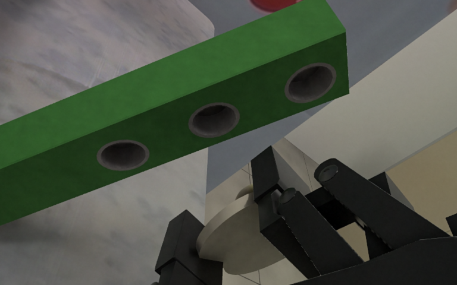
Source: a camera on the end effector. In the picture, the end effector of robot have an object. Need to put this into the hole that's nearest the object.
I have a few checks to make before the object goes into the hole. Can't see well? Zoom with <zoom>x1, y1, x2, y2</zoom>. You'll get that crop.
<zoom>130, 100, 290, 260</zoom>
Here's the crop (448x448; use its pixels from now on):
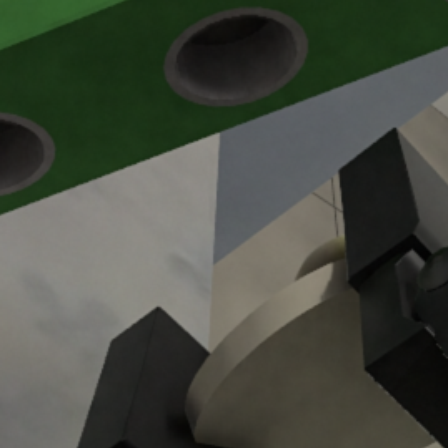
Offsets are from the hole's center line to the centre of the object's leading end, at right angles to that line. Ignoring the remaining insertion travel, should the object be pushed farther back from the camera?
No.
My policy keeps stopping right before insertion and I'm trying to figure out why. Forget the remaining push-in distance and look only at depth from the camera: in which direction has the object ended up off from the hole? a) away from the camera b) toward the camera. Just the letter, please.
a
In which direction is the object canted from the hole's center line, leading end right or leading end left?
left
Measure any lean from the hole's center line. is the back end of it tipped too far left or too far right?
right
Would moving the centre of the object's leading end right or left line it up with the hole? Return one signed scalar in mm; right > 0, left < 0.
-4.9
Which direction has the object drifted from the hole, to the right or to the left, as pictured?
It has drifted to the right.
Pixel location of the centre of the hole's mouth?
[236, 59]
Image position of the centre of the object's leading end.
[336, 252]
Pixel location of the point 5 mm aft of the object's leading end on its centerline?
[354, 288]
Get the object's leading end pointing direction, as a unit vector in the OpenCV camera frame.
[-0.36, -0.72, 0.59]
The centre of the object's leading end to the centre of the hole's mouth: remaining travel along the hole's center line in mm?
25.3 mm
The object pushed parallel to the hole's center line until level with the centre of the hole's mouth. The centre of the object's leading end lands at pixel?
[284, 82]
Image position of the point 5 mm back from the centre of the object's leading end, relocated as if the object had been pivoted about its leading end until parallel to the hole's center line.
[348, 291]
